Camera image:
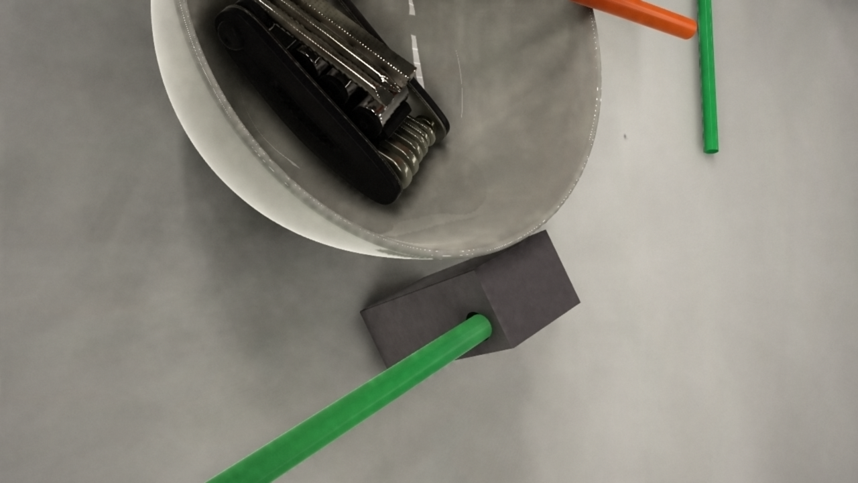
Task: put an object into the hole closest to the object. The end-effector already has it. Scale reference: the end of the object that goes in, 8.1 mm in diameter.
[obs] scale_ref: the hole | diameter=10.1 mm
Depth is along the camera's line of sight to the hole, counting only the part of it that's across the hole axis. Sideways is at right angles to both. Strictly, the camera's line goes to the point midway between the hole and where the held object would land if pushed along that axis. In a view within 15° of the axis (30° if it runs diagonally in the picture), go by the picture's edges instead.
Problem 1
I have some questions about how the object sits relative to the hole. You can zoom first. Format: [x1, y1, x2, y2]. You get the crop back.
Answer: [410, 270, 510, 370]
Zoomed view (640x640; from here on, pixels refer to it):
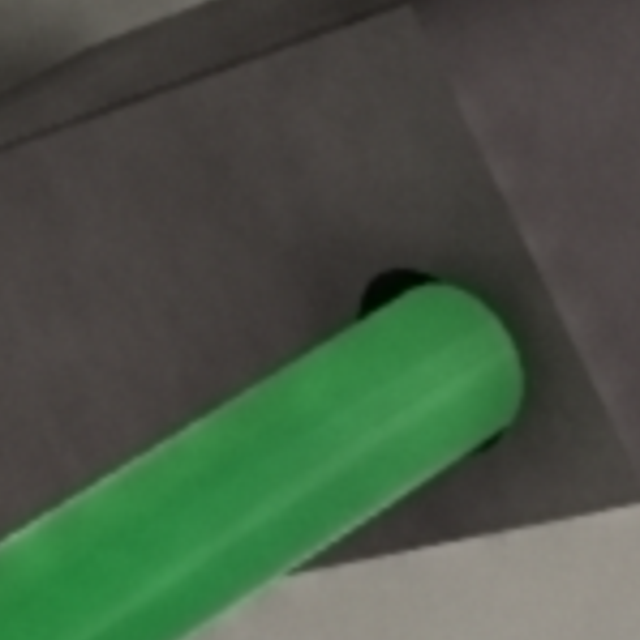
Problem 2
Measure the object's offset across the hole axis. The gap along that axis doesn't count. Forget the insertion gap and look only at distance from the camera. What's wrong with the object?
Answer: Too close to the camera.
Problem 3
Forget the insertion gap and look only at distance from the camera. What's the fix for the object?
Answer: Move it away from the camera.
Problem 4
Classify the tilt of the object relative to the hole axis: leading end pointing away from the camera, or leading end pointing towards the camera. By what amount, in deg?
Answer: away, 7°
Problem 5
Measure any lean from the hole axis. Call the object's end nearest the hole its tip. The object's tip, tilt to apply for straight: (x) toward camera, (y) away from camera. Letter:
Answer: x
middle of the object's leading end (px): (455, 360)
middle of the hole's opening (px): (432, 361)
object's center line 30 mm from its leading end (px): (49, 622)
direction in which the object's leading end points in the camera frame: [0.65, -0.31, 0.69]
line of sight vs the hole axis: 53°
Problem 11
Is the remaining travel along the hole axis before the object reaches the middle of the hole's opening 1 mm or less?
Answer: yes
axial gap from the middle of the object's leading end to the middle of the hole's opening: 1 mm
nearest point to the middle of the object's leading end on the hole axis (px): (424, 366)
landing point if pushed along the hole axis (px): (463, 354)
